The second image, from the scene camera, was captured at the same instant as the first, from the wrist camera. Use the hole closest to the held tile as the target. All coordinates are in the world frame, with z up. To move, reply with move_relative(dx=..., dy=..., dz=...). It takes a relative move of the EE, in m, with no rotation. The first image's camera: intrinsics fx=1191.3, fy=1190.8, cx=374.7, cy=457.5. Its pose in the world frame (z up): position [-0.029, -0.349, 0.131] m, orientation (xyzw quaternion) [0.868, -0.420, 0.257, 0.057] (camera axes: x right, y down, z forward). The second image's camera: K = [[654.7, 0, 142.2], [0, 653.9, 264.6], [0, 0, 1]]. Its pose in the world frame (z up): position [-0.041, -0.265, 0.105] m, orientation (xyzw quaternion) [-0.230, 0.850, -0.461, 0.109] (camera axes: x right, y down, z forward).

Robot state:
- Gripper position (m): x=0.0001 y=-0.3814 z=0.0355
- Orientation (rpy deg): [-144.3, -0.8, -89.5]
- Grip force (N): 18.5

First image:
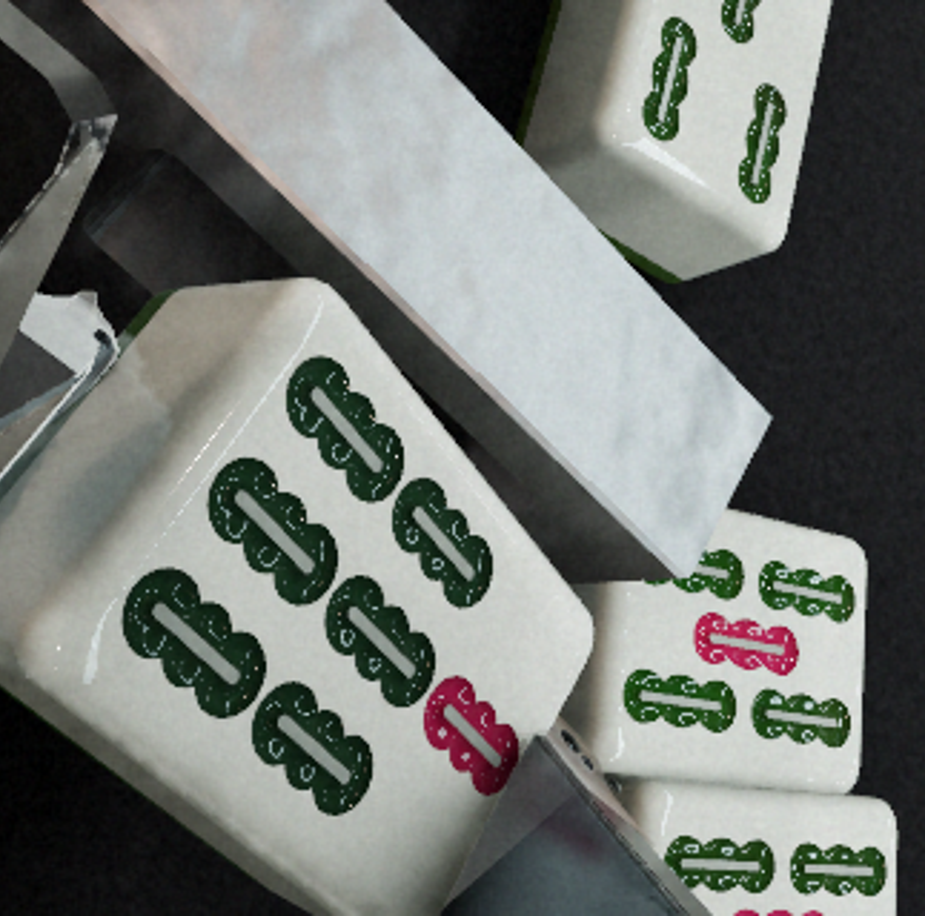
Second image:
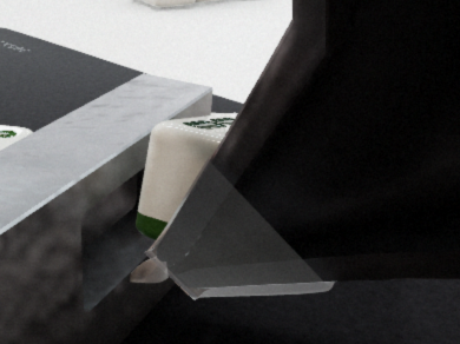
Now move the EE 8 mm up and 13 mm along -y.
move_relative(dx=0.0000, dy=-0.0130, dz=0.0080)

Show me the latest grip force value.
18.5 N

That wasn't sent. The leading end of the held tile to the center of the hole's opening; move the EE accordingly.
move_relative(dx=0.0059, dy=0.0087, dz=-0.0103)
